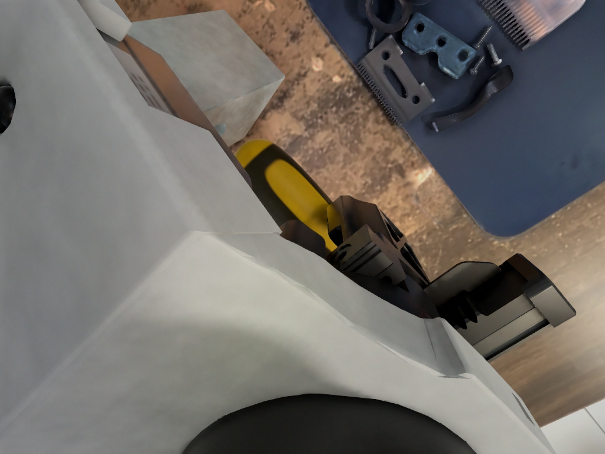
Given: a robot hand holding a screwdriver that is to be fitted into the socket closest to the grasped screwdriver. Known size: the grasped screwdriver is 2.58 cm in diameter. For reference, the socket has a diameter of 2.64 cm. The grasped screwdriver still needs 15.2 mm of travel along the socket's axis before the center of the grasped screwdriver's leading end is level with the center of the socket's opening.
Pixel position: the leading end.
x=240, y=146
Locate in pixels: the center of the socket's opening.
x=205, y=144
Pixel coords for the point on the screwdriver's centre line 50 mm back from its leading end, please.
x=319, y=230
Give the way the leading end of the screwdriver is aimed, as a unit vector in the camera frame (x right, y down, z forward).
[-0.68, -0.73, -0.08]
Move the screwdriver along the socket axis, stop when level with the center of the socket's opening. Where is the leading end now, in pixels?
x=215, y=119
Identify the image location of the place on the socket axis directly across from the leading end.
x=227, y=168
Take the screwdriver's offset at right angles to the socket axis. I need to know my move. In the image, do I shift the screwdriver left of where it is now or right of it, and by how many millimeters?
Left of it, 11 mm
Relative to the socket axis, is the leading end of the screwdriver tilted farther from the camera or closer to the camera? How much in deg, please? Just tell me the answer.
Closer, 1 degree
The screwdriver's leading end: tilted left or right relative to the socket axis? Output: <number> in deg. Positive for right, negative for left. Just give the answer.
+1
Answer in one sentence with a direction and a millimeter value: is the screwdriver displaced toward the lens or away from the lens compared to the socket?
It is displaced 15 mm toward the lens.
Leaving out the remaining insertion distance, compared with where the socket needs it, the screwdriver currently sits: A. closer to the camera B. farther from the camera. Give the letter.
A
